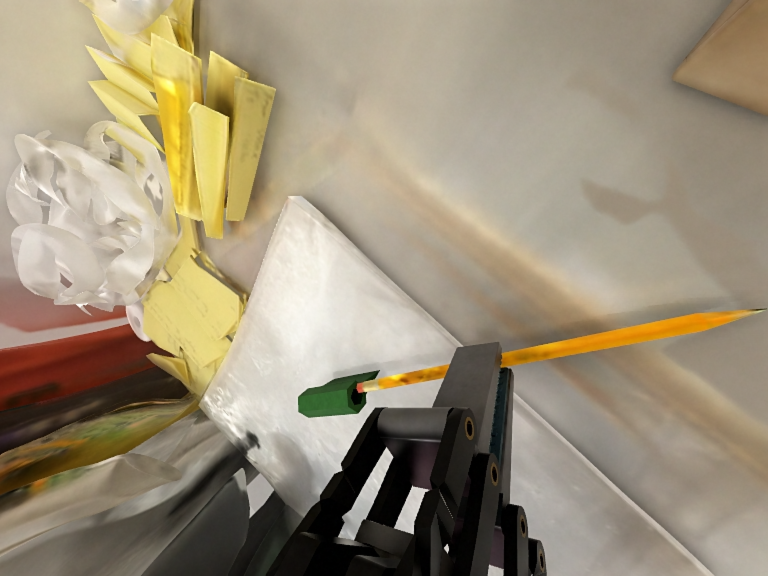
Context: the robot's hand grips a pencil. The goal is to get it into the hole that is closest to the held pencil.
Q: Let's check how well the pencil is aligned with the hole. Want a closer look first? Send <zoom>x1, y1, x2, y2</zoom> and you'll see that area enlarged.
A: <zoom>310, 350, 410, 450</zoom>
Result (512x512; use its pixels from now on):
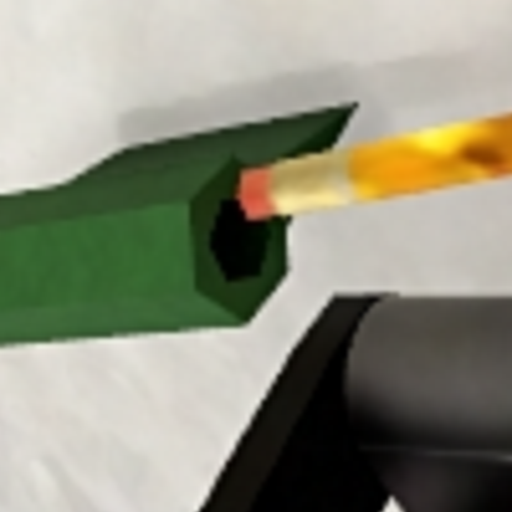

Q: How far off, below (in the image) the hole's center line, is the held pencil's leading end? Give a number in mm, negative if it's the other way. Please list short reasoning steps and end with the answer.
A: Leading end at x=247, y=195, hole at x=240, y=238
Gap along the axis ≈ 2.1 mm
Pushed straight in, it lands at x=236, y=197
Its miss has a component of 41.1 px up in the image
Scale that way ≈ 7.91 px/mm
Offset = 41.1 / 7.91 = 5.2 mm
=> -5.2

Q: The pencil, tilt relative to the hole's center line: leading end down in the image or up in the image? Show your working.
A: Leading end at x=247, y=195
30 mm back along its center line: x=438, y=158
If it were straight, that would be at x=426, y=168
The difference has a component of 8.5 px up in the image
At about 8.54 px/mm, that's 8.5 / 8.54 = 1.0 mm
Its rear end leans asin(1.0 / 30) = 2° that way, so its leading end points down in the image
=> down

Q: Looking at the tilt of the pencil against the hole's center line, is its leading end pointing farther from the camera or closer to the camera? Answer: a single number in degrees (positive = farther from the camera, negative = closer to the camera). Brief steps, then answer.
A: Leading end at x=247, y=195
30 mm back along its center line: x=438, y=158
If it were straight, that would be at x=426, y=168
The difference has a component of 14.0 px farther from the camera
At about 4.72 px/mm, that's 14.0 / 4.72 = 3.0 mm
Its rear end leans asin(3.0 / 30) = 6° that way, so its leading end points closer to the camera
=> -6

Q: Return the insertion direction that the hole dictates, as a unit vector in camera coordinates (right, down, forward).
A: [-0.78, 0.31, 0.54]

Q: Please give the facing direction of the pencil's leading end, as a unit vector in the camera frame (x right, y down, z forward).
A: [-0.83, 0.32, 0.45]
